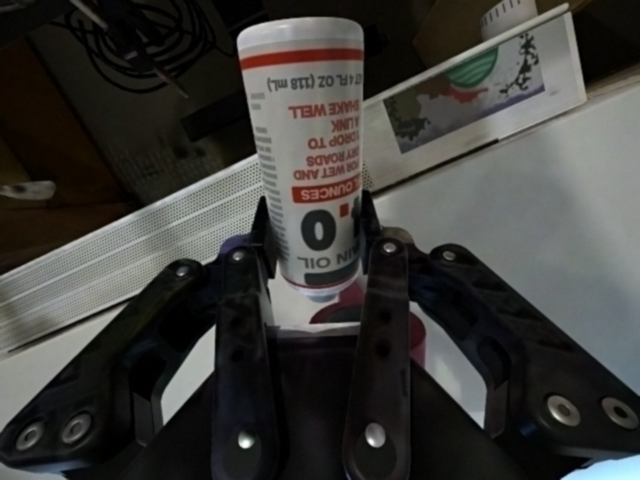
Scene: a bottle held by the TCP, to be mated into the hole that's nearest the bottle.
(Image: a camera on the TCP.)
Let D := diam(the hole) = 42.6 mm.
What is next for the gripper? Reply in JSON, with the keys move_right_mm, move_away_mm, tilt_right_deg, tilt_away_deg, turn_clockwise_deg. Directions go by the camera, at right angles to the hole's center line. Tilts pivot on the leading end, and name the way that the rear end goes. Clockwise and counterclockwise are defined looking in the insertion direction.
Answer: {"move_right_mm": 23.5, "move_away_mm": 5.2, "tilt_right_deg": -1, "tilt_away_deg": 20, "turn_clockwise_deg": 0}
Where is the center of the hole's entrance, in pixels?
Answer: (364, 322)
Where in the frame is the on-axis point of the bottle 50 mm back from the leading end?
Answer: (314, 209)
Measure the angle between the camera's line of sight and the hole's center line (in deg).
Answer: 61°
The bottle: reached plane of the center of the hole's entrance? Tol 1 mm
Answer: No
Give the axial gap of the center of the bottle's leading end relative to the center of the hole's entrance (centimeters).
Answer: 2.3 cm
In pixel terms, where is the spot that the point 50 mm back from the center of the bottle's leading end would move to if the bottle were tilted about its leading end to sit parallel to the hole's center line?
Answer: (316, 200)
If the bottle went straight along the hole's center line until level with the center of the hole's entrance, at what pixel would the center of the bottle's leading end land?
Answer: (324, 328)
